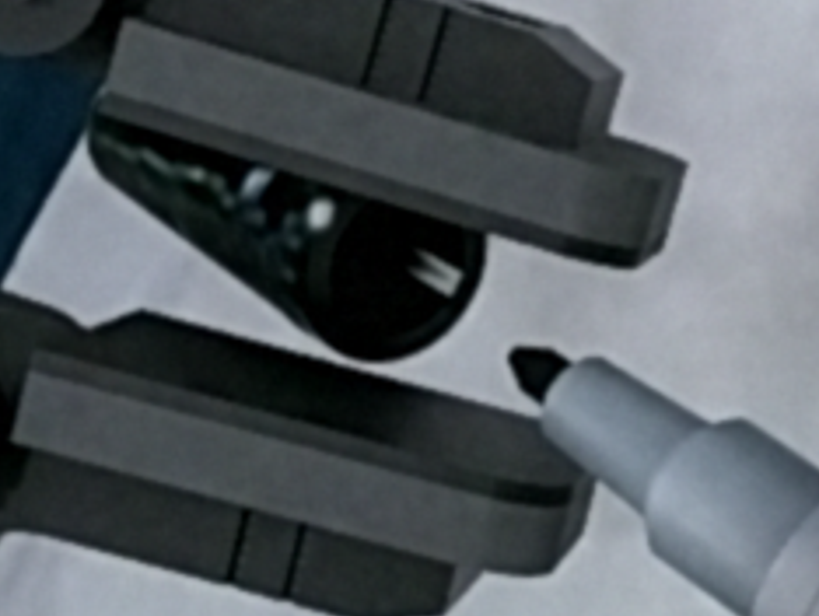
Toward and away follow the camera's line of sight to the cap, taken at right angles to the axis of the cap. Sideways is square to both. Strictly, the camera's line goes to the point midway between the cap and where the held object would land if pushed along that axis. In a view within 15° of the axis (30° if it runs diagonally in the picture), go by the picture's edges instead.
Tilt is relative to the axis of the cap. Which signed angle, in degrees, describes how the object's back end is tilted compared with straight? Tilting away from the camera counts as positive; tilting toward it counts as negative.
+16°

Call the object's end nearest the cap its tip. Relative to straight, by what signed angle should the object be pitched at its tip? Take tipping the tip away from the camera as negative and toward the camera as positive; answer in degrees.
-16°

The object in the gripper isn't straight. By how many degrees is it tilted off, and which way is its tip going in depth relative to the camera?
16°, tip toward the camera

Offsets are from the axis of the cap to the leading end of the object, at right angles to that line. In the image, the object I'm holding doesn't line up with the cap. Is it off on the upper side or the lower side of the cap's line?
lower

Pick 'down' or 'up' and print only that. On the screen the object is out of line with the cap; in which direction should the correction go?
up

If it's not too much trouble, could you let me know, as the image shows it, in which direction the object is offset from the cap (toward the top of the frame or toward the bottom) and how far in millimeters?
Toward the bottom of the frame, 1.7 mm

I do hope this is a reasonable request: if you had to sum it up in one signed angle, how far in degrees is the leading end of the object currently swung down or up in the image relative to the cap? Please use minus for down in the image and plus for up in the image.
+5°

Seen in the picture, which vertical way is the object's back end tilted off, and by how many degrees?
Down, 5°
